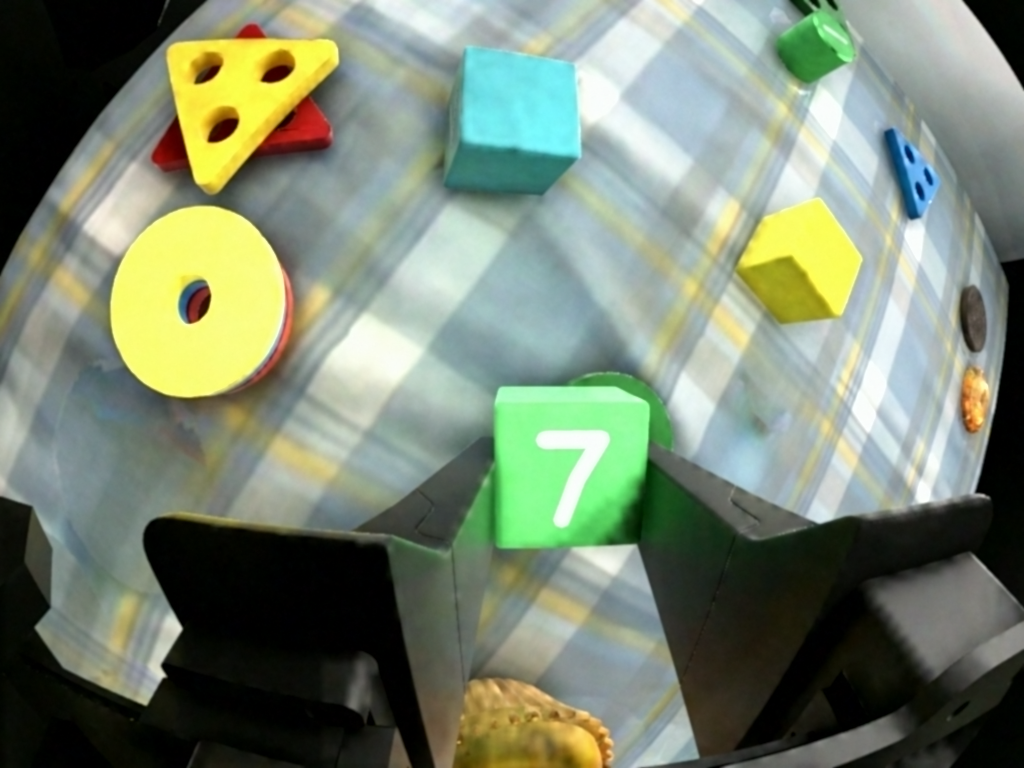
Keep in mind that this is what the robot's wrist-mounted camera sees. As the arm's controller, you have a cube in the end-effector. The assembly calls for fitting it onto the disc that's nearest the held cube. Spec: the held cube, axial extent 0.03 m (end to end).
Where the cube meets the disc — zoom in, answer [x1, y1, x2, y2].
[330, 170, 760, 600]
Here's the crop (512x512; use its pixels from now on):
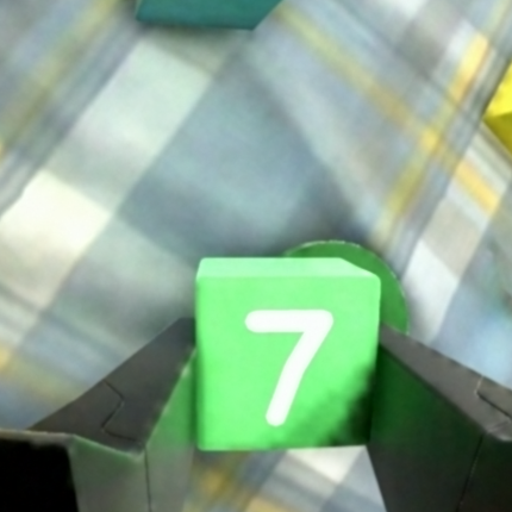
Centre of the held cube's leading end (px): [271, 327]
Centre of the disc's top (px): [334, 333]
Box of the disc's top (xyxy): [248, 241, 409, 420]
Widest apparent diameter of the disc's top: 182 px
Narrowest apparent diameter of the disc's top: 159 px
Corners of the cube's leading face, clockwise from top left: [200, 257], [342, 257], [336, 392], [201, 394]
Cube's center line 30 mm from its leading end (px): [288, 368]
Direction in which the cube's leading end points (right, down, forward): [0.00, -0.09, 1.00]
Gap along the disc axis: 9.1 mm
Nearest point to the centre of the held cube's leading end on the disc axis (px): [352, 338]
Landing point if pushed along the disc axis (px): [257, 322]
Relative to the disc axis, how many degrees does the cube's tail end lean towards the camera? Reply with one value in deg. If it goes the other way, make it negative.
13
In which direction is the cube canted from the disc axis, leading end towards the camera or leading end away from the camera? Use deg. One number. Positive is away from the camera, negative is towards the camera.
13
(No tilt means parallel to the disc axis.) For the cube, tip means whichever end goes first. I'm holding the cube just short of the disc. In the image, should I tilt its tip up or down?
Down
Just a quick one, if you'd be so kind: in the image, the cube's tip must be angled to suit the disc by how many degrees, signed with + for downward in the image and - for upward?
+9°
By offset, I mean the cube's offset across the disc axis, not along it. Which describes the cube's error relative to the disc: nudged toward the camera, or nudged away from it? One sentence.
It's nudged toward the camera.
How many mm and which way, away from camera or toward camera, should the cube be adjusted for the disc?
19.8 mm away from the camera.
